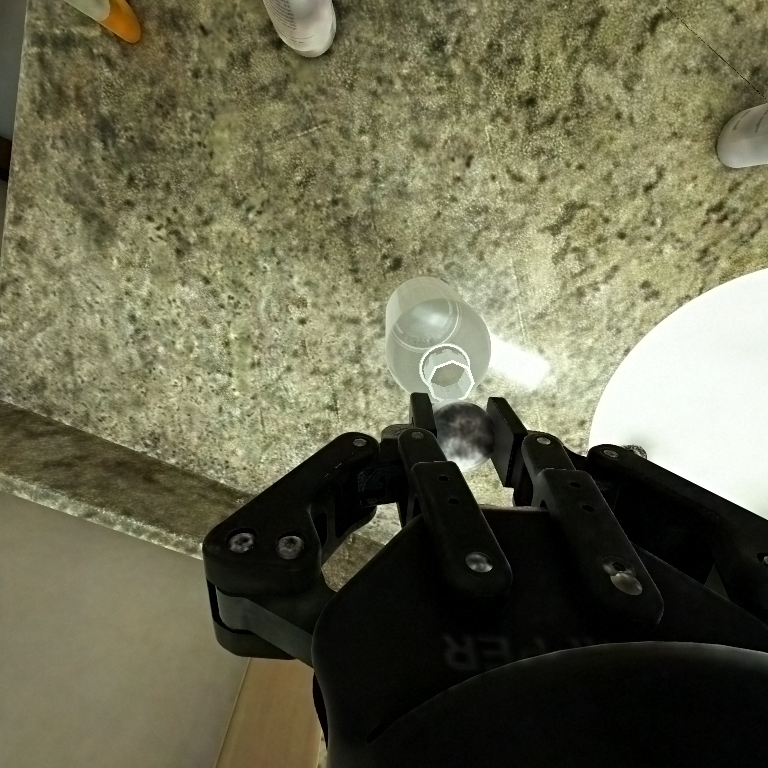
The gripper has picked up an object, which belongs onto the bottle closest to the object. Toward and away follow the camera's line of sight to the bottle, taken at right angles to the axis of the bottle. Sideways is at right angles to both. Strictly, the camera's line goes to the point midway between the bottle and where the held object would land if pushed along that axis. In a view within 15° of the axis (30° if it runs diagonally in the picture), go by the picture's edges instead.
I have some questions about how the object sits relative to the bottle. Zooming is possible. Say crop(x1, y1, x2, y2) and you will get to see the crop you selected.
crop(360, 330, 530, 500)
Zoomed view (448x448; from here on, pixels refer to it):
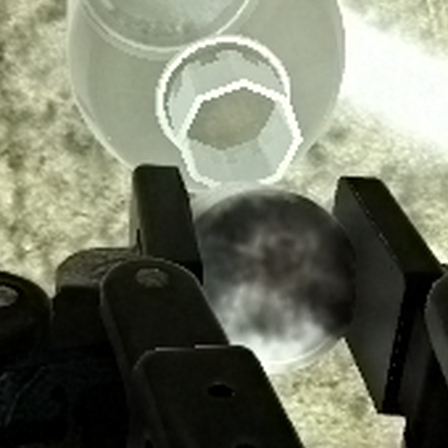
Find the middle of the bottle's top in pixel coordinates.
(239, 139)
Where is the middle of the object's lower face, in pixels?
(243, 264)
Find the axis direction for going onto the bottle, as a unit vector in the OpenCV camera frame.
[0.01, -0.37, 0.93]
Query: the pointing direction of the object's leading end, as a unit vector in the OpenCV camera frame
[0.00, -0.01, 1.00]
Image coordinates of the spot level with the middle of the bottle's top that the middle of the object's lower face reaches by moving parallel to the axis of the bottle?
(226, 209)
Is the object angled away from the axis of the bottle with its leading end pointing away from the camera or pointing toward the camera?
away
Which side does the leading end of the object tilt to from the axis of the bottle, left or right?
left
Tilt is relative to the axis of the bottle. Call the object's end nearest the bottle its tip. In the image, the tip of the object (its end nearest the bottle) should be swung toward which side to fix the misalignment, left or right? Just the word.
right
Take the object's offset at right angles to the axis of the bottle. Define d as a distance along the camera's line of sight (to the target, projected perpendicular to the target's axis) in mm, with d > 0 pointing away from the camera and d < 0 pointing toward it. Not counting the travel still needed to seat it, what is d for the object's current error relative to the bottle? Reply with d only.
12.8
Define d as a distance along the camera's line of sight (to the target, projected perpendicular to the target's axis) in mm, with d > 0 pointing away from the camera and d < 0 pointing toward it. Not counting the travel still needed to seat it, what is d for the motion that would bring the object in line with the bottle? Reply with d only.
-12.8
